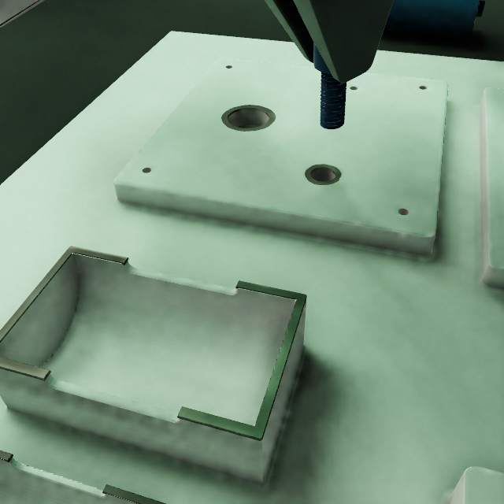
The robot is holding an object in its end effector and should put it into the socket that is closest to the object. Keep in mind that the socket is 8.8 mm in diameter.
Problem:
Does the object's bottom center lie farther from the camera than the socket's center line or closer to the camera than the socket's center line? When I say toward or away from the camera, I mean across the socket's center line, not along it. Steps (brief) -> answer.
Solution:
Bottom at (332, 123), socket at (322, 174)
Gap along the axis ≈ 19.4 mm
Pushed straight in, it lands at (327, 172)
Its miss has a component of 1.8 px farther from the camera
Scale that way ≈ 1.63 px/mm
Offset = 1.8 / 1.63 = 1.1 mm
=> Farther
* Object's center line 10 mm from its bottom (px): (333, 95)
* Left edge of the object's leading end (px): (319, 122)
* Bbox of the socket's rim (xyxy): [310, 167, 335, 181]
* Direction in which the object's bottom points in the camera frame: [0.07, 0.70, 0.71]
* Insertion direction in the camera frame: [0.03, 0.73, 0.68]
